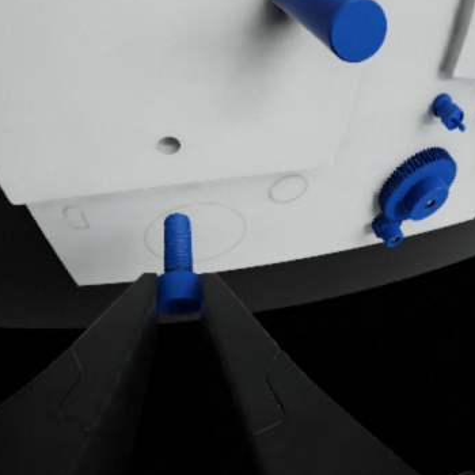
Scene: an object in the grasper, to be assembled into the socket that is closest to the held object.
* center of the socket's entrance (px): [168, 146]
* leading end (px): [177, 221]
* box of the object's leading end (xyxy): [163, 213, 190, 228]
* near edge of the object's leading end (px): [176, 213]
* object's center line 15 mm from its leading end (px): [178, 263]
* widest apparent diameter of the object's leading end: 27 px
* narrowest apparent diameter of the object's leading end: 16 px
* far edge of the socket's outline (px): [169, 155]
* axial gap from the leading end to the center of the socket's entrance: 35.6 mm
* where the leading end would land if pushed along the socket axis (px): [167, 146]
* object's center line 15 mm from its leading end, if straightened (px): [182, 263]
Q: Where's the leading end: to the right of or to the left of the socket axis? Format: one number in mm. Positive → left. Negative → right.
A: 0.5
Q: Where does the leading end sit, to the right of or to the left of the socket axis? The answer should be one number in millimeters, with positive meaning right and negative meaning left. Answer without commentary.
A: -0.5
